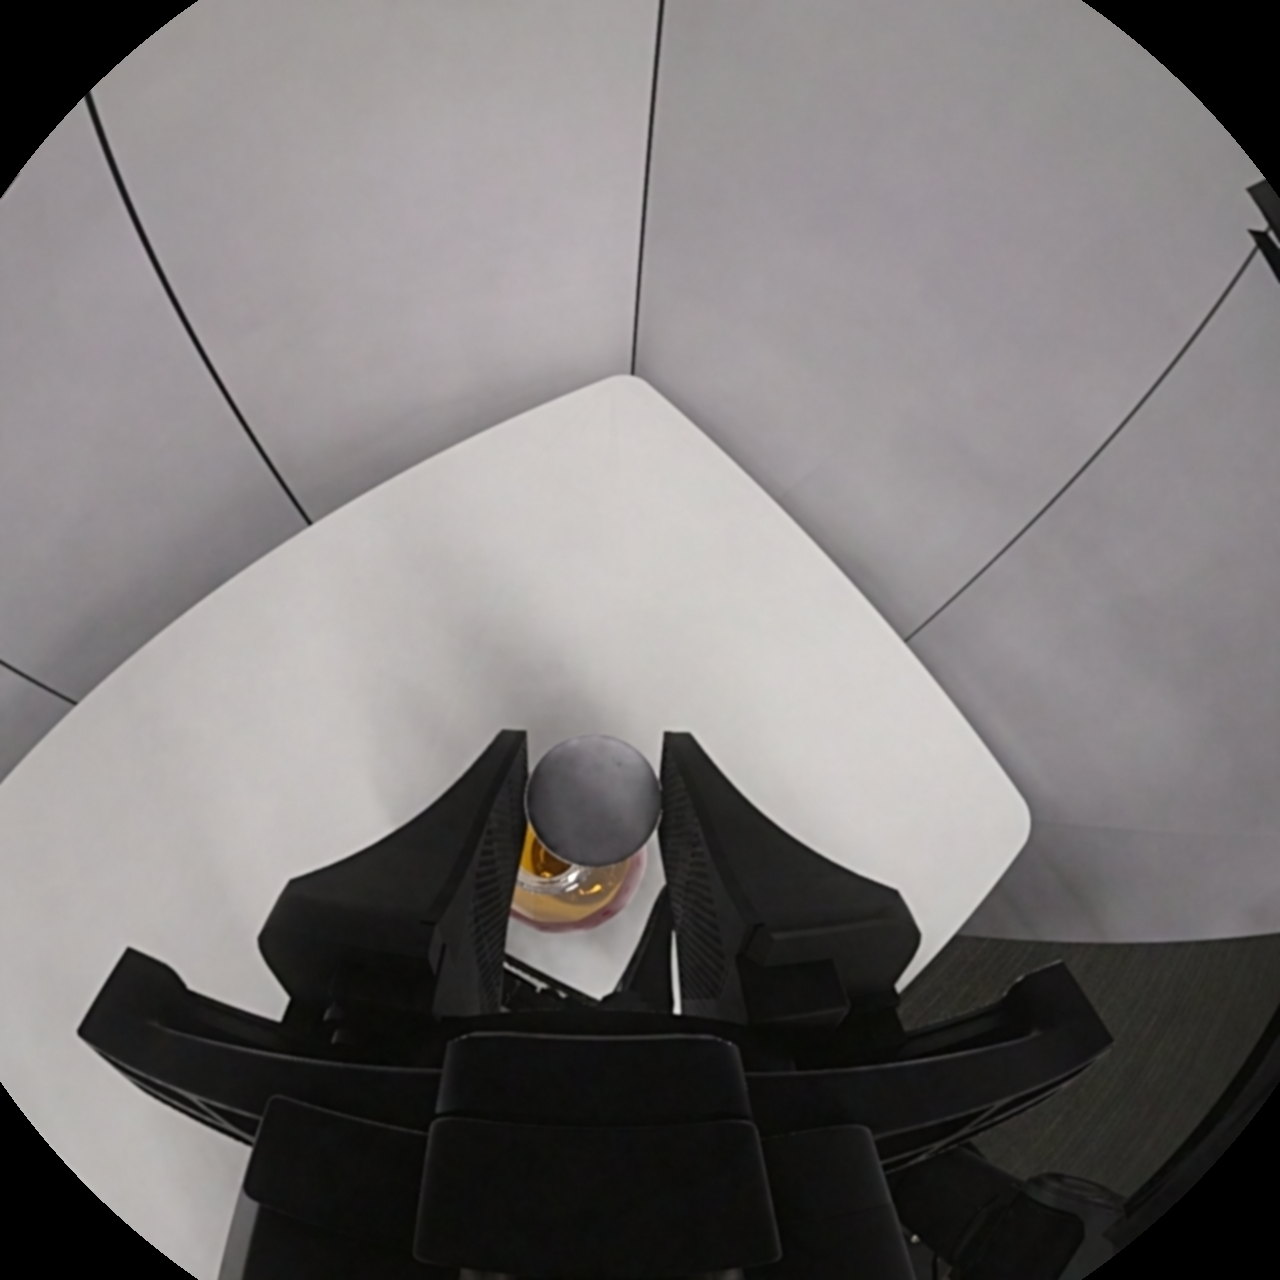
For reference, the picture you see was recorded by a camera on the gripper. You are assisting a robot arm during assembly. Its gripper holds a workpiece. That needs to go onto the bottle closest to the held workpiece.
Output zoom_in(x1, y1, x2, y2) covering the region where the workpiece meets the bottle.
zoom_in(410, 640, 720, 950)
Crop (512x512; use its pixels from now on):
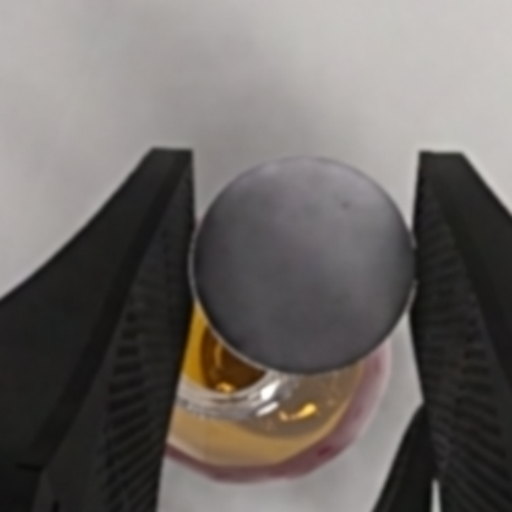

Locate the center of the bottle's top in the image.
[214, 328]

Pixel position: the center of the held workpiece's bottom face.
[305, 273]

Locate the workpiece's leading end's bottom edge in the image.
[303, 376]

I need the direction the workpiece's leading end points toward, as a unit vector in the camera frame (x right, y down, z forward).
[-0.05, 0.41, 0.91]

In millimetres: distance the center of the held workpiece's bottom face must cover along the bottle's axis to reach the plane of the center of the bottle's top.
Can't tell exactly from nearly end-on: probably 4 to 20 mm. A side view would settle it.

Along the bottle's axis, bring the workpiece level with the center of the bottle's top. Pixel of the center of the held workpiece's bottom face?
[307, 283]

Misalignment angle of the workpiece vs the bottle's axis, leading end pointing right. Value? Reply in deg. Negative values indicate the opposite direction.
0

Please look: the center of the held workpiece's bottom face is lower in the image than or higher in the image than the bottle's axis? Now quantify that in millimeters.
Higher, 7.9 mm
